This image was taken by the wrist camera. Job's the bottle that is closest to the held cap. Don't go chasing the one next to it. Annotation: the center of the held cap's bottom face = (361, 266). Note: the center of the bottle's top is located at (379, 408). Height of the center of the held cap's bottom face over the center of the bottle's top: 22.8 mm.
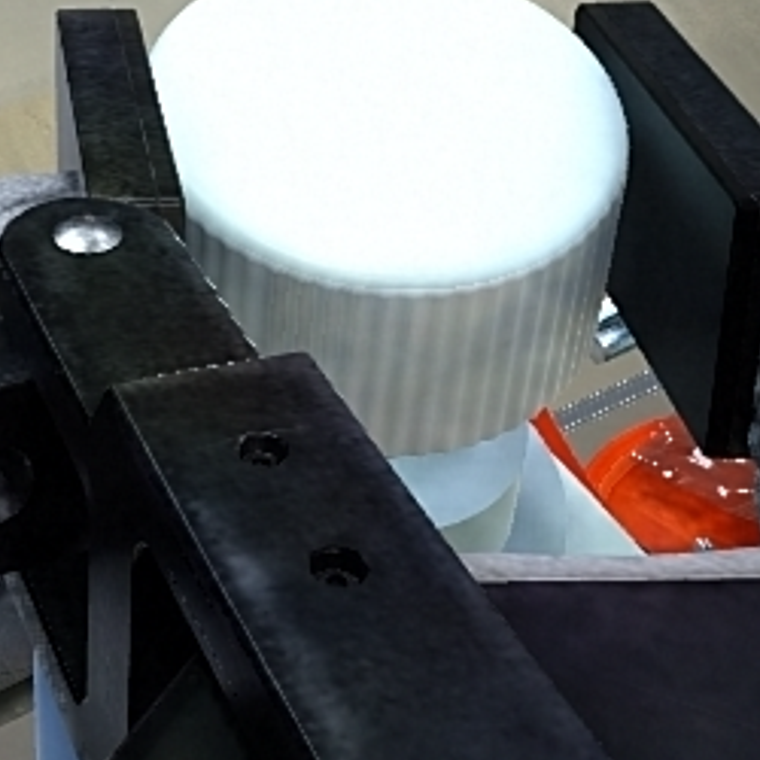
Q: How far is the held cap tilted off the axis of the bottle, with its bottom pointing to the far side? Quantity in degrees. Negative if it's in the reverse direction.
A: +2.7

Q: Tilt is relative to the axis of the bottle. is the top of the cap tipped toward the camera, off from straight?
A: yes

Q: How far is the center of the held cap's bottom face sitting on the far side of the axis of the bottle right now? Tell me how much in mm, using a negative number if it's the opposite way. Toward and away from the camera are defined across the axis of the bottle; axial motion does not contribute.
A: -4.2

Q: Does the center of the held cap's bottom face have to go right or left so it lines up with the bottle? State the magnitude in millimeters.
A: right, 3.2 mm
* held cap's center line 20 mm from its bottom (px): (377, 102)
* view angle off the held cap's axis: 42.1°
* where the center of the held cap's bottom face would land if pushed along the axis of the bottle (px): (341, 435)
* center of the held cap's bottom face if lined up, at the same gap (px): (401, 239)
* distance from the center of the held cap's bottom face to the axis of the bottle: 5.3 mm
